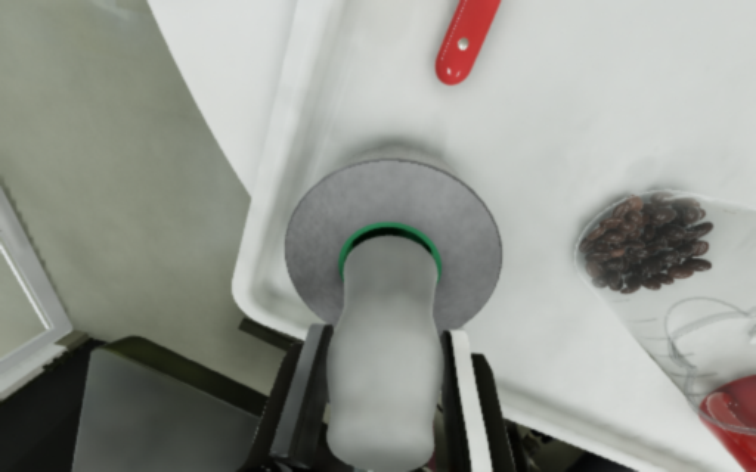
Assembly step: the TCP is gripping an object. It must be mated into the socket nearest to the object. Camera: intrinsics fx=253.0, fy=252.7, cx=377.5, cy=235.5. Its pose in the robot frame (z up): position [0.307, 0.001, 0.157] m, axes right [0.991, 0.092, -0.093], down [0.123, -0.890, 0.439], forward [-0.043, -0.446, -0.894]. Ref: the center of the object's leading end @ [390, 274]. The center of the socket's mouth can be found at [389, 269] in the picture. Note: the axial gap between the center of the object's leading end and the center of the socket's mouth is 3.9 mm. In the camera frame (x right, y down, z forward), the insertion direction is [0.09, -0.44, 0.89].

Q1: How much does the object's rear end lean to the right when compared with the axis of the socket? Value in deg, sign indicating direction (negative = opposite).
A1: +1
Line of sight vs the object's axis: 41 deg
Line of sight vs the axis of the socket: 34 deg
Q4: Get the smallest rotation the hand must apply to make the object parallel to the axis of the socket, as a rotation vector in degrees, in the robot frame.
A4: [-6, -1, 0]
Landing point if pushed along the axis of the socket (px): [390, 270]
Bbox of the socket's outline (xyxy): [343, 227, 436, 305]
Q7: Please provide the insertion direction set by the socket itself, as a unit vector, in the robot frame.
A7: [0.00, 0.00, -1.00]
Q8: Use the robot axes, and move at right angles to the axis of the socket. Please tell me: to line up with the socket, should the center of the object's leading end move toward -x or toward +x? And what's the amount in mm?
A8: -x, 0.7 mm
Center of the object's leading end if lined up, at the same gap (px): [388, 273]
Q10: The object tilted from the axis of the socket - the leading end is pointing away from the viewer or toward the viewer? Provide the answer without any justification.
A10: Toward
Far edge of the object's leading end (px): [386, 306]
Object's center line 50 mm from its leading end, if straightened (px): [381, 368]
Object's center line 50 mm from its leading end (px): [383, 378]
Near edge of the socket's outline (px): [392, 227]
